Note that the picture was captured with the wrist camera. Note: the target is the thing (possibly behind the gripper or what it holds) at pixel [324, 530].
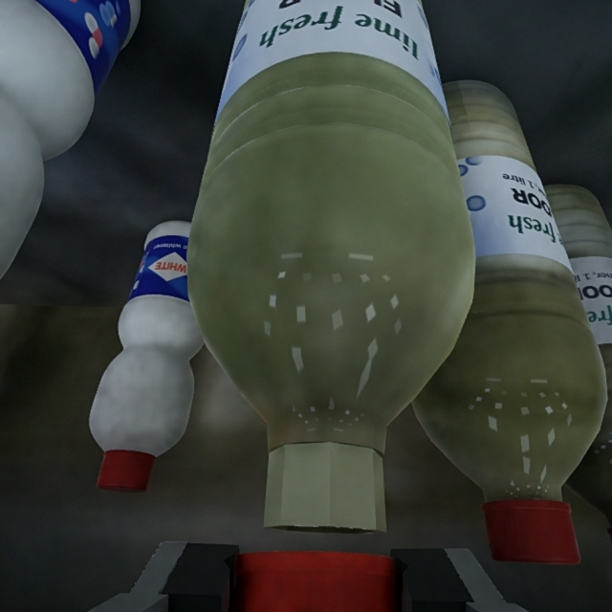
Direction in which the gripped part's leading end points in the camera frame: [0.02, -0.82, 0.58]
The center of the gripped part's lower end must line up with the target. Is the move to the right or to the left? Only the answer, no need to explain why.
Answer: Right
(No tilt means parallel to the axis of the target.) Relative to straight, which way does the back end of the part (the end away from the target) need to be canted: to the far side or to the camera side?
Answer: Far side
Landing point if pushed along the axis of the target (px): (315, 529)
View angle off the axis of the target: 87 deg
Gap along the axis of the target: 5.0 mm
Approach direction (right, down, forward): [0.04, -0.85, 0.52]
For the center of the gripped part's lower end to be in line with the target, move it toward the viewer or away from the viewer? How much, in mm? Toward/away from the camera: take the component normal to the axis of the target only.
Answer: Can't tell exactly from this view: probably between 10.0 mm toward and 4.0 mm away. I'd look again from closer, or from another side.
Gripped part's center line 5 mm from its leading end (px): (314, 589)
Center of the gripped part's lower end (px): (314, 558)
